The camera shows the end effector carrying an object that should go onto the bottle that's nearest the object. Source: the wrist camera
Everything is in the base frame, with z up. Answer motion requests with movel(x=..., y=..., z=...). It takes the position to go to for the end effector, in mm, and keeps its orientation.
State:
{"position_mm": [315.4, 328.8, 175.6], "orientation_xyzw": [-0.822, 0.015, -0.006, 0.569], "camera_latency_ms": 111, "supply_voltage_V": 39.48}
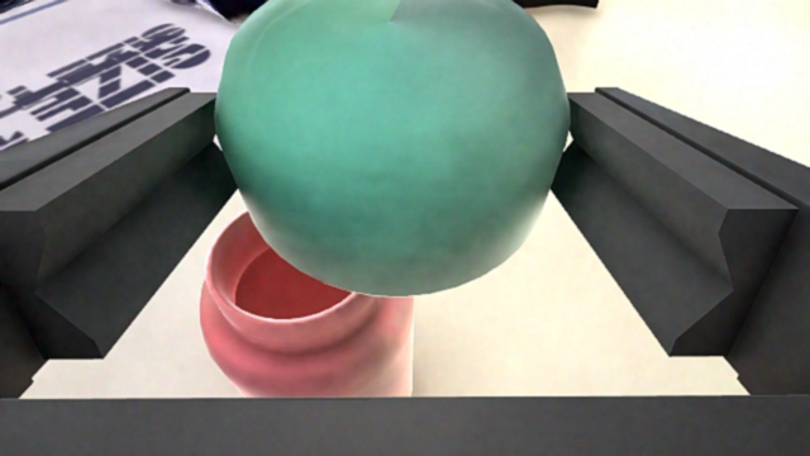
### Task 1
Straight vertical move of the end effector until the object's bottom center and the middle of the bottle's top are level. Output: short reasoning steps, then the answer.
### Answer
Now at [315.4, 328.8, 175.6]
Move by [0.0, 0.0, -38.5]
x: 315.4 + 0.0 = 315.4
y: 328.8 + 0.0 = 328.8
z: 175.6 - 38.5 = 137.1
Final answer: movel(x=315.4, y=328.8, z=137.1)
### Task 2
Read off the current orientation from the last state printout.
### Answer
[-0.822, 0.015, -0.006, 0.569]
